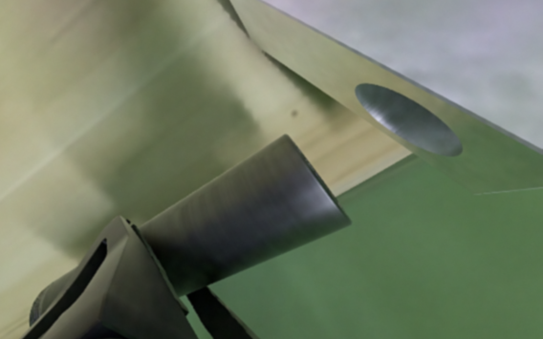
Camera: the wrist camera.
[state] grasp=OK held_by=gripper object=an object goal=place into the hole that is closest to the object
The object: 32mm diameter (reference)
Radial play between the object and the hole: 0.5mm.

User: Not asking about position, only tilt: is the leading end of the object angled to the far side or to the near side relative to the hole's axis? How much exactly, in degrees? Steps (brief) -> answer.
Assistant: If it were straight, the object would be seen about 89° from end-on
It's seen about 91° from end-on
Its back end leans 91 - 89 = 2° to the far side, so its leading end points to the near side
So: 2° to the near side

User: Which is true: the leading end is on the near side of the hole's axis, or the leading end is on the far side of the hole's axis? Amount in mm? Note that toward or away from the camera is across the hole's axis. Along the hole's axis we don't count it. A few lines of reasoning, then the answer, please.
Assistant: Leading end at (318, 175), hole at (401, 119)
Gap along the axis ≈ 29.3 mm
Pushed straight in, it lands at (407, 102)
Its miss has a component of 18.5 px to the near side
Scale that way ≈ 1.36 px/mm
Offset = 18.5 / 1.36 = 13.6 mm
So: 13.6 mm to the near side

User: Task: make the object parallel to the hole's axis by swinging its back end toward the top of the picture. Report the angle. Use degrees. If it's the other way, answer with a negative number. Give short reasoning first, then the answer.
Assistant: Leading end at (318, 175)
50 mm back along its center line: (194, 240)
If it were straight, that would be at (206, 265)
The difference has a component of 27.2 px toward the top of the picture
At about 2.81 px/mm, that's 27.2 / 2.81 = 9.7 mm
Its back end leans asin(9.7 / 50) = 11° that way, so its leading end points toward the bottom of the picture
So: -11

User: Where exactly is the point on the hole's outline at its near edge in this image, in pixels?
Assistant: (420, 104)

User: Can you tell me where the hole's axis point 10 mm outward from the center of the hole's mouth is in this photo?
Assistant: (372, 141)

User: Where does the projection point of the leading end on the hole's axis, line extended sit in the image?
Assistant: (323, 180)
